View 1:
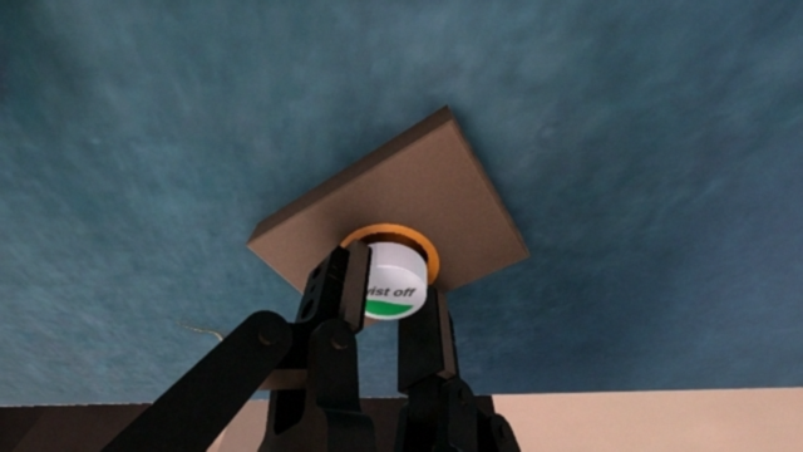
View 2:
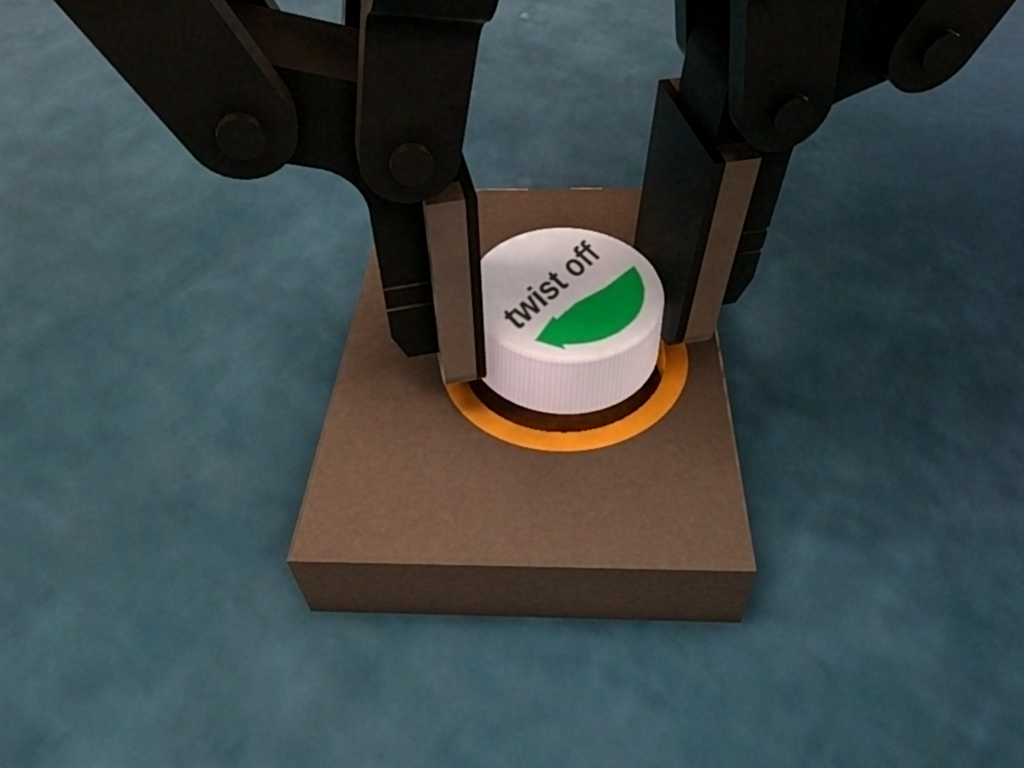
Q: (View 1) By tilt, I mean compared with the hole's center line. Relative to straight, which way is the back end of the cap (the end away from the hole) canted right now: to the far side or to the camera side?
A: Far side
